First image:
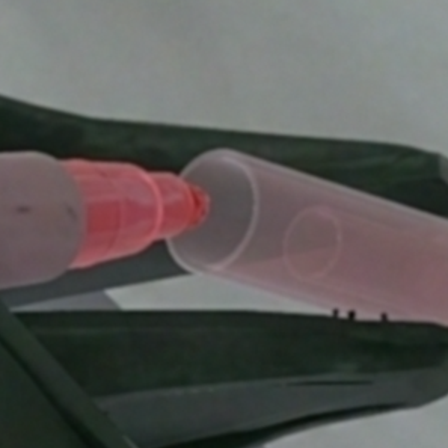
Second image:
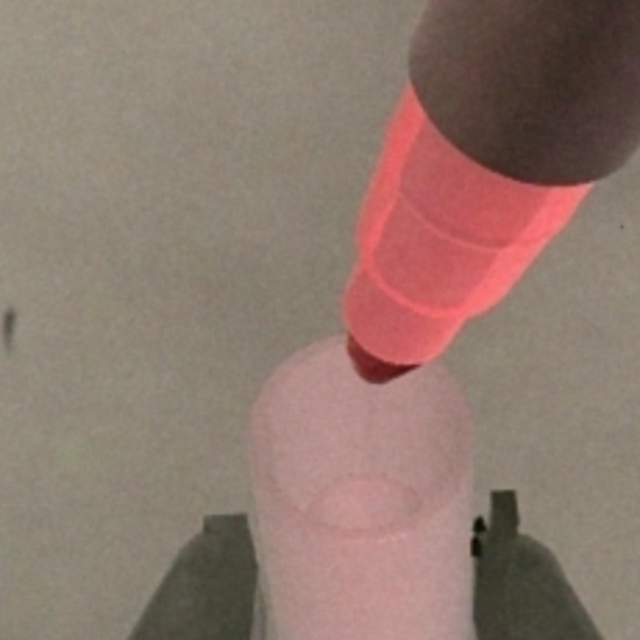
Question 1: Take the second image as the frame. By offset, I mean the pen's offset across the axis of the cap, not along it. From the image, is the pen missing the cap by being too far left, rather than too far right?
No
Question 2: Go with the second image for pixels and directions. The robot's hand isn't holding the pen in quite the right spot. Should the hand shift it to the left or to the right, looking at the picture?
It should shift it to the left.
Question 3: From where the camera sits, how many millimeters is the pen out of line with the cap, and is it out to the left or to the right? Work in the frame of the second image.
0.8 mm, to the right
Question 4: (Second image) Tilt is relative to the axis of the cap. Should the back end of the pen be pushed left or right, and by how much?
Left, 17°
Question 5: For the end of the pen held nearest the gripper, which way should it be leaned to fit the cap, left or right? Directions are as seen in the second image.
left
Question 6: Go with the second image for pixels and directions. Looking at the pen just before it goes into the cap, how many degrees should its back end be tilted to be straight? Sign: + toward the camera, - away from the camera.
+5°
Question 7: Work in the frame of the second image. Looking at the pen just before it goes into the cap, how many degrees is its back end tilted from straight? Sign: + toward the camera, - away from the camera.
-5°
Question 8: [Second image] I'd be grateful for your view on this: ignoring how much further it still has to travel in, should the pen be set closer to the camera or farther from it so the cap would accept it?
closer
